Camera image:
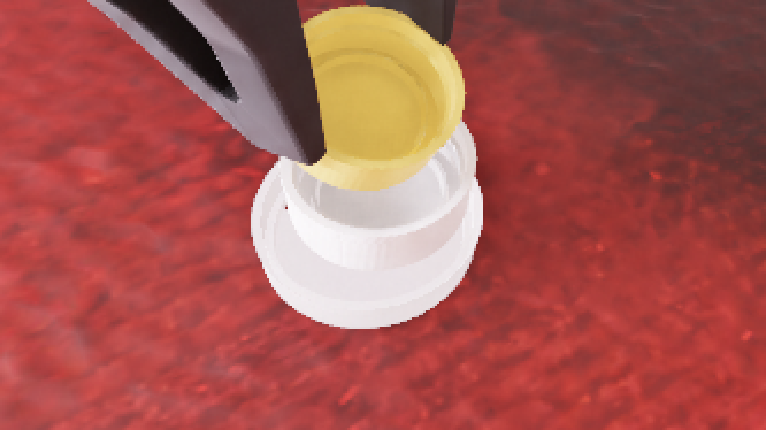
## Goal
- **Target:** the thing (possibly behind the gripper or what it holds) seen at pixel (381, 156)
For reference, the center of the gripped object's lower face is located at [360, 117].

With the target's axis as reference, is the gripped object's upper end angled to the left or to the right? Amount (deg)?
right, 11 deg

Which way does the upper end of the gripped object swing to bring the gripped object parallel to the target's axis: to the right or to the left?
left

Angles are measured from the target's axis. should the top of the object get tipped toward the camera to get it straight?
no

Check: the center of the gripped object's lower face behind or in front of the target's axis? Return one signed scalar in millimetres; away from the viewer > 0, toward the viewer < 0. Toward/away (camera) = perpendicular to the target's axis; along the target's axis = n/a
6.0

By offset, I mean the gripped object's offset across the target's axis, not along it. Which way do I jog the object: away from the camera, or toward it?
toward

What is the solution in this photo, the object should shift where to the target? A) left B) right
B
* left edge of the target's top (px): [278, 160]
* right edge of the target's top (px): [476, 151]
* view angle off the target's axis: 38 deg
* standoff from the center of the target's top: 4.2 mm
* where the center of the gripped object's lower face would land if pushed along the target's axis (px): [361, 131]
